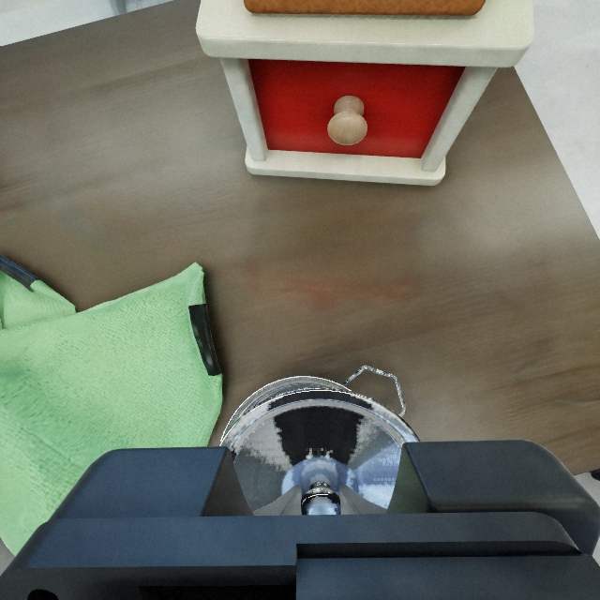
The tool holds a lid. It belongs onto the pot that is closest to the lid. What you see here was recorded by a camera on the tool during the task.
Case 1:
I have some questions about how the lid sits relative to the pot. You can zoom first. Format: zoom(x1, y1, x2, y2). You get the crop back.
zoom(170, 240, 530, 600)
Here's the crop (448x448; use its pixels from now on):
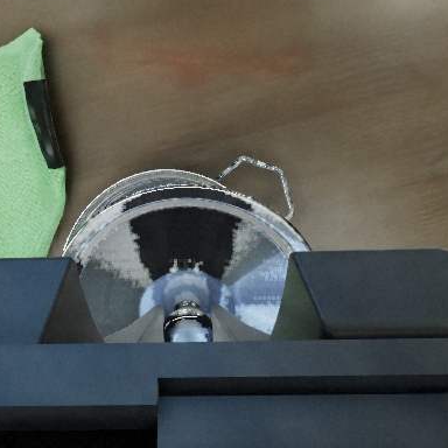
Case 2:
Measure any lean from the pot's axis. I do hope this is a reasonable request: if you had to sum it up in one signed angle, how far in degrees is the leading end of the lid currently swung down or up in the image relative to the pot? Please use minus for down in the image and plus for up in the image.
+24°
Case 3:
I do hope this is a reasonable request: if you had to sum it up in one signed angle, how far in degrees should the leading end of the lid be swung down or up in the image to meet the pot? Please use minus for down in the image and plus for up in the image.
-24°
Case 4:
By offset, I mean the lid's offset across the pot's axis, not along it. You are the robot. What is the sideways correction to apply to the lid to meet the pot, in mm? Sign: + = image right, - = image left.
-8 mm
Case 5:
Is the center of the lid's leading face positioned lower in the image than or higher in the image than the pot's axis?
higher
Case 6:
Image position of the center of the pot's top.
(167, 283)
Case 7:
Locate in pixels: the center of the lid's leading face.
(187, 307)
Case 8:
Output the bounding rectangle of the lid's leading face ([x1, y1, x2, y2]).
[52, 182, 325, 415]
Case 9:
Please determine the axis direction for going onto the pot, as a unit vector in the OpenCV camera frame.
[0.05, 0.21, 0.98]
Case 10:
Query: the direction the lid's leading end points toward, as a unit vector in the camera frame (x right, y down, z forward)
[0.03, -0.21, 0.98]
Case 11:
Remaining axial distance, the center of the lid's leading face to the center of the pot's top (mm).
34 mm
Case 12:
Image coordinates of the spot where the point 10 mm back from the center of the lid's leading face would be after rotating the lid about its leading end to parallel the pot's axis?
(187, 317)
